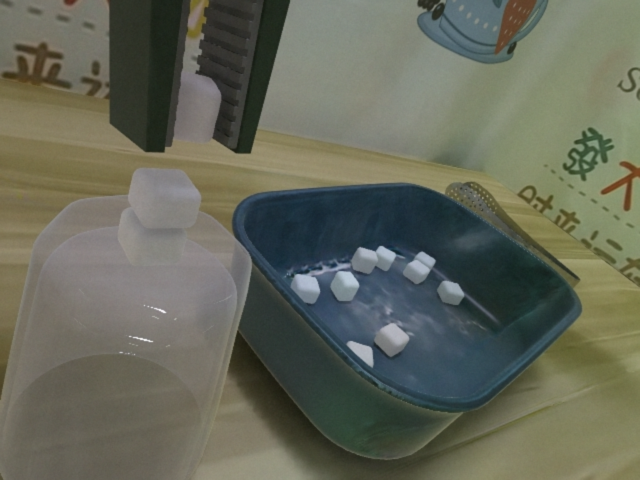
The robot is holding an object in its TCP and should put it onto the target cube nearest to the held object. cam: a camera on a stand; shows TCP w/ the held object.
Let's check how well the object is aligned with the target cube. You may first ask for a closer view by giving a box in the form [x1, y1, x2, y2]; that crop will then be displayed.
[60, 80, 250, 270]
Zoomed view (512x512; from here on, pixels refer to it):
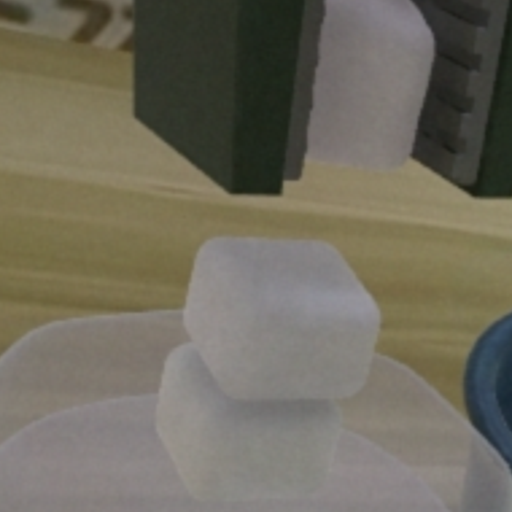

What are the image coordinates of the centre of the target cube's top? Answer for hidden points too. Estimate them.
[294, 266]

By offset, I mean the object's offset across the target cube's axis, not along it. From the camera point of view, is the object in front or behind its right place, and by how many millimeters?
Behind, 2.2 mm

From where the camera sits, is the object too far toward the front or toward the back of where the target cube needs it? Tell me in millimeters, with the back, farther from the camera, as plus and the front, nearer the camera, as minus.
+2.2 mm

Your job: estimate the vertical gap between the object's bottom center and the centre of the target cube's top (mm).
13.2 mm

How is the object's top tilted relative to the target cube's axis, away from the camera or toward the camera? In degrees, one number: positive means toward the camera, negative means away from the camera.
-0.5

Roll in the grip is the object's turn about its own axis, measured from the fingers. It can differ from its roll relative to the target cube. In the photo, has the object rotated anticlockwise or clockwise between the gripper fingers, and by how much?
It has rotated 15.0° clockwise between the fingers.

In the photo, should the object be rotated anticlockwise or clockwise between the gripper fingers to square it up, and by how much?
It should be rotated 15.0° anticlockwise between the fingers.

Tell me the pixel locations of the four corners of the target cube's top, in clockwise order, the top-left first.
[202, 226], [334, 235], [386, 306], [249, 303]

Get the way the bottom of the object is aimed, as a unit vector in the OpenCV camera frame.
[-0.33, 0.81, 0.48]

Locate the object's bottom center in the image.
[319, 146]

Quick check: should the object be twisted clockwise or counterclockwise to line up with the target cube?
counterclockwise

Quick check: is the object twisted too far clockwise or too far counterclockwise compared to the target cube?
clockwise

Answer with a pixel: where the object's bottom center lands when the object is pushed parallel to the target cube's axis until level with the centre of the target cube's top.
[292, 256]

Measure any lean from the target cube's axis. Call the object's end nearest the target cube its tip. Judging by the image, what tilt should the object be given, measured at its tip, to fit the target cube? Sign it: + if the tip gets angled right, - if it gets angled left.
-2.0°

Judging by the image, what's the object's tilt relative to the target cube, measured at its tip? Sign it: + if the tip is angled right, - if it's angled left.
2.0°

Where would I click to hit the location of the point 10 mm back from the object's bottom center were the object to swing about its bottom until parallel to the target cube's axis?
[342, 55]

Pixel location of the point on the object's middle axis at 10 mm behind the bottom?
[338, 53]

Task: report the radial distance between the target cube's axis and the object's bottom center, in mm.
2.2 mm
